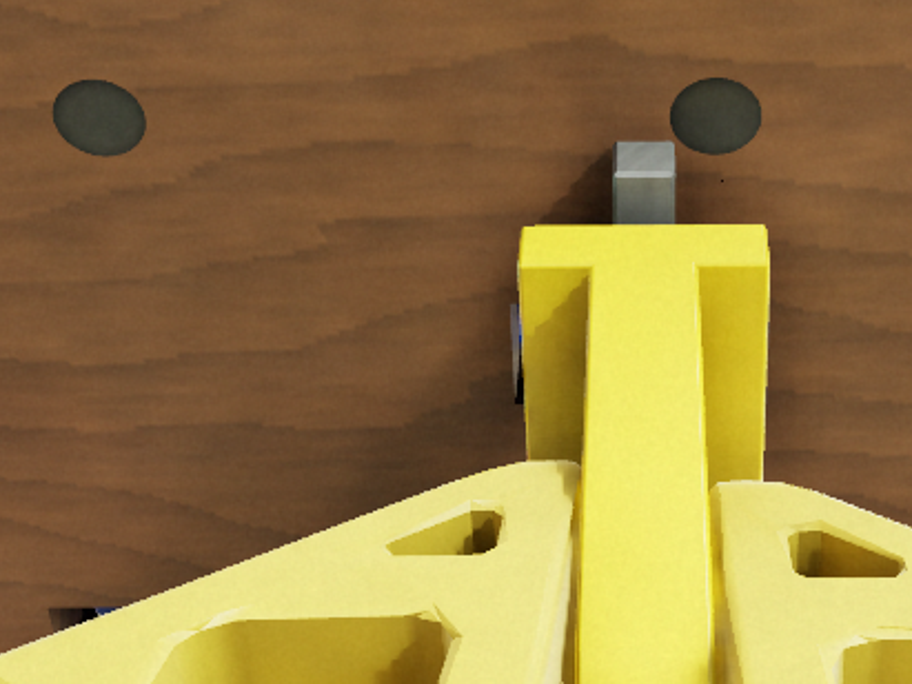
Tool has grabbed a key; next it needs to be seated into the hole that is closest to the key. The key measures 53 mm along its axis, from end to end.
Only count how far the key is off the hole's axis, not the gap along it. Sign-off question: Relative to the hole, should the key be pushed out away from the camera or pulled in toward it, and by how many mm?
Out away from the camera, 11 mm
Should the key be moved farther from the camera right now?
Yes
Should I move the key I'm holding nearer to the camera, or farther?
I should move it farther.
